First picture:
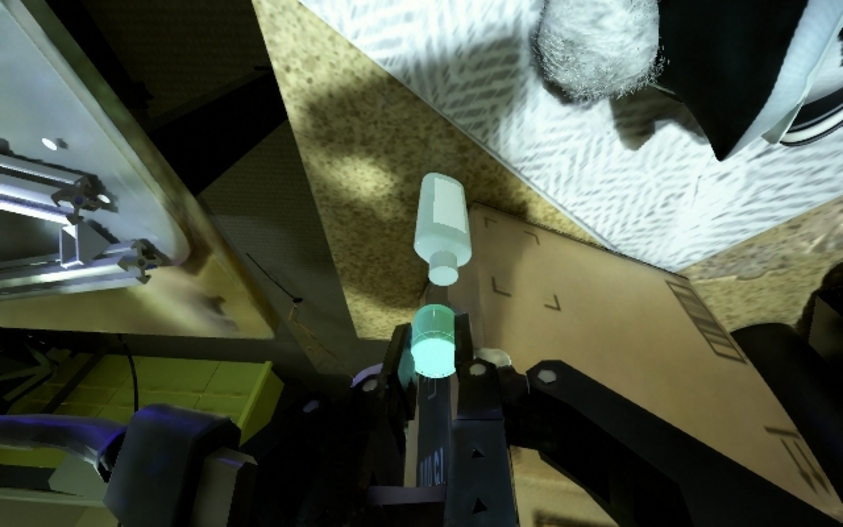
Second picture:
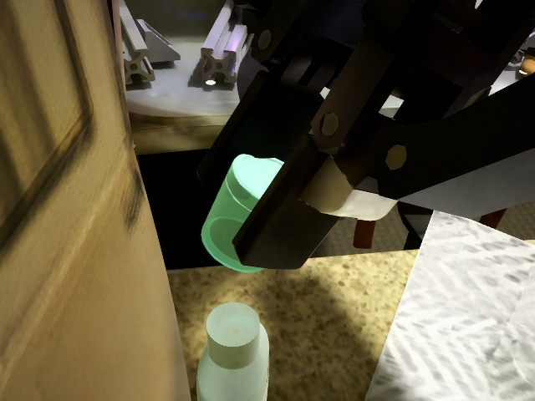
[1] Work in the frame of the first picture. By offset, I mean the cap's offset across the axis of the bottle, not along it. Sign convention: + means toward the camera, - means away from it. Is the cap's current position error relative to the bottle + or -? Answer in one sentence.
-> The error is +.

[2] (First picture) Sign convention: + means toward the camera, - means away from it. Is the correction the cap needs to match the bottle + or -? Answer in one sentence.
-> The correction is -.

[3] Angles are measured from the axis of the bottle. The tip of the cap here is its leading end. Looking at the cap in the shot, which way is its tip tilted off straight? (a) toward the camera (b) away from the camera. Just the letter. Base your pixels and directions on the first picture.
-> b

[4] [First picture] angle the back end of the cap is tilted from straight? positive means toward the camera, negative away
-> +21°

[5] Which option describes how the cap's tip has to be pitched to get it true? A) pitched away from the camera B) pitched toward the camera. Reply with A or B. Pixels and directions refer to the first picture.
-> B

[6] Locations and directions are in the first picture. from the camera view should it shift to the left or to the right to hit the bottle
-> to the right

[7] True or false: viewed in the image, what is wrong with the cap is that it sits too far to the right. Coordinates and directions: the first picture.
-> False

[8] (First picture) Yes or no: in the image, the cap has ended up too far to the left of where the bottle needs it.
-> Yes
